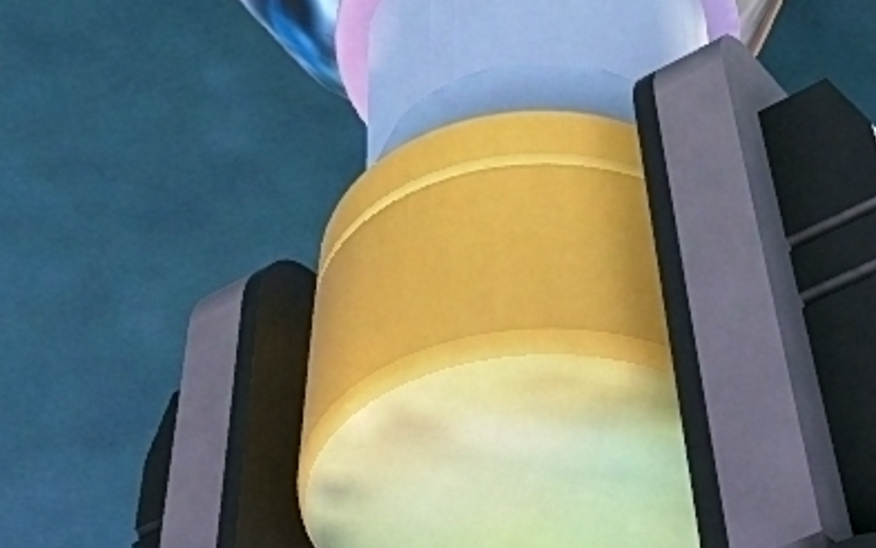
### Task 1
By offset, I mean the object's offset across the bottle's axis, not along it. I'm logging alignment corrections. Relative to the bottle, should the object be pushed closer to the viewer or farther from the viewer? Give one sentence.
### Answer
It should be pushed closer to the viewer.
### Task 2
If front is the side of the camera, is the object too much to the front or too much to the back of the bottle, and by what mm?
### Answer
Too much to the back, 2 mm.
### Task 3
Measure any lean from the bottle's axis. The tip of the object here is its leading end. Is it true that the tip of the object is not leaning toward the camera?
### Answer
No
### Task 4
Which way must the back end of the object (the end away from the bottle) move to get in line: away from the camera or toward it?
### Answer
Toward it
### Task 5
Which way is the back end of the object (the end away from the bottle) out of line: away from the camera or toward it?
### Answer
Away from the camera
